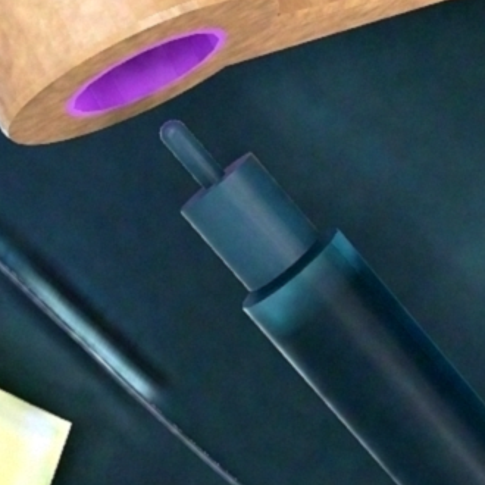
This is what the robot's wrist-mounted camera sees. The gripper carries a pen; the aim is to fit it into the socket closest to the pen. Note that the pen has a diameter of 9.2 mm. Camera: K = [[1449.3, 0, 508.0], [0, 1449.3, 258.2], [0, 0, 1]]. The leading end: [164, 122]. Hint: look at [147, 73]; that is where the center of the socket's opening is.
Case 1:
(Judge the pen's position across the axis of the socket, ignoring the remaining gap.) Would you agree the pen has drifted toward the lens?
Yes
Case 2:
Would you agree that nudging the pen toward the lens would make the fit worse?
Yes
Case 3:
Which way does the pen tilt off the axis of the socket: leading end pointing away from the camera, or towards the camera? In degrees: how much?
Towards, 14°
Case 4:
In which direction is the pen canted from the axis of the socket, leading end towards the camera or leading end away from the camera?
Towards
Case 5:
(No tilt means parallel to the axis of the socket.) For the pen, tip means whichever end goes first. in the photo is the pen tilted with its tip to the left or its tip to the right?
left
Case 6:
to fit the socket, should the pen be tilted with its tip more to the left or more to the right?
right
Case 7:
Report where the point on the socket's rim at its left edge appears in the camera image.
[74, 109]
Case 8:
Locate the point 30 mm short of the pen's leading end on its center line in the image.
[423, 422]
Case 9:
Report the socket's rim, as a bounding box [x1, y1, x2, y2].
[73, 33, 219, 111]
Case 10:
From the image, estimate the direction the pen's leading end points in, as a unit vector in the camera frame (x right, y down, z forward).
[-0.61, -0.75, -0.26]
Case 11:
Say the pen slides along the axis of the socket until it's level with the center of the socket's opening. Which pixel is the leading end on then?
[136, 70]
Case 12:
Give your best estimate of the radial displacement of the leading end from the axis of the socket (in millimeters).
2.0 mm
